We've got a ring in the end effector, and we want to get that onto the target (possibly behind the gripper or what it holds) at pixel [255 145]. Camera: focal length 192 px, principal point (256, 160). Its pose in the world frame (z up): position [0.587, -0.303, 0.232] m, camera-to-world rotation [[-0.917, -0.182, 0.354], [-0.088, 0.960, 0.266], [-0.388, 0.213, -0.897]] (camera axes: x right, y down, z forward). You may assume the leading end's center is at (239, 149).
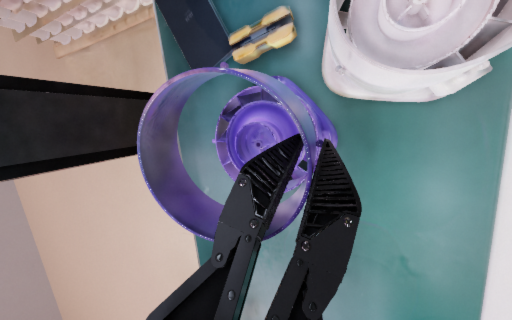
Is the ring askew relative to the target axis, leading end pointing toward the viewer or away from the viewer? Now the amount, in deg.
7° away
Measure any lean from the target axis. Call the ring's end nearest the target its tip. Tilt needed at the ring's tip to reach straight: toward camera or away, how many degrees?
Toward, 7°
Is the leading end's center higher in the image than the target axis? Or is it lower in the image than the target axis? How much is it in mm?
2.0 mm higher
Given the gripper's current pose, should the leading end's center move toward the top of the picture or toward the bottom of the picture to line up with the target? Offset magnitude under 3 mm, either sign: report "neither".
neither
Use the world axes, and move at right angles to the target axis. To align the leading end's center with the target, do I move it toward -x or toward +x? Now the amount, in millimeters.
2.2 mm +x
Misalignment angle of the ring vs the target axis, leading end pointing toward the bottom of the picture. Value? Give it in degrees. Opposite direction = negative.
-8
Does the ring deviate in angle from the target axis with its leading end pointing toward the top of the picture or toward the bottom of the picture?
Up
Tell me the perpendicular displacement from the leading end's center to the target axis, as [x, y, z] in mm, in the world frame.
[2.2, 3.3, 0.0]
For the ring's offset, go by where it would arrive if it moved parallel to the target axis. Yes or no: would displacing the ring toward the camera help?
No
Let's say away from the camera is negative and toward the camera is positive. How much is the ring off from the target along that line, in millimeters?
+3.5 mm
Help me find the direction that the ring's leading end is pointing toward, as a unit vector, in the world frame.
[0.17, -0.08, -0.98]
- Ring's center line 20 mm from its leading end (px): (231, 155)
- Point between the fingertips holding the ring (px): (314, 138)
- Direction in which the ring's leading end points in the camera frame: [0.23, -0.31, 0.92]
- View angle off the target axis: 25°
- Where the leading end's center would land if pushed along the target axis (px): (257, 143)
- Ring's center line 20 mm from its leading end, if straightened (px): (227, 153)
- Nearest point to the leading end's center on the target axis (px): (237, 152)
